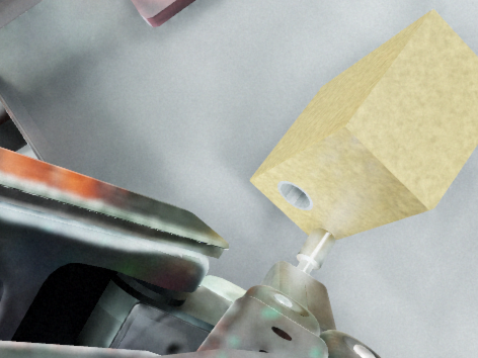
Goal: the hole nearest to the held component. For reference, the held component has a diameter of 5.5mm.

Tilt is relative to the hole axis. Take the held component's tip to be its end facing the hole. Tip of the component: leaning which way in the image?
Left

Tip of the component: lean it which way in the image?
Right

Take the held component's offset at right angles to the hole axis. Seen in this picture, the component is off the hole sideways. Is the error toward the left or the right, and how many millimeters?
Toward the right, 9.8 mm

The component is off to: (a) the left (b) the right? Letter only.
b

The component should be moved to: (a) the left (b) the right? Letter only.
a

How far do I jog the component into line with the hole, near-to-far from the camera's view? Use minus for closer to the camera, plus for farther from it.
-5.0 mm

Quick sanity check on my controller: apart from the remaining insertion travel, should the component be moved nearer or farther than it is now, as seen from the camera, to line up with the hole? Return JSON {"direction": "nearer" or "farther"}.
{"direction": "nearer"}
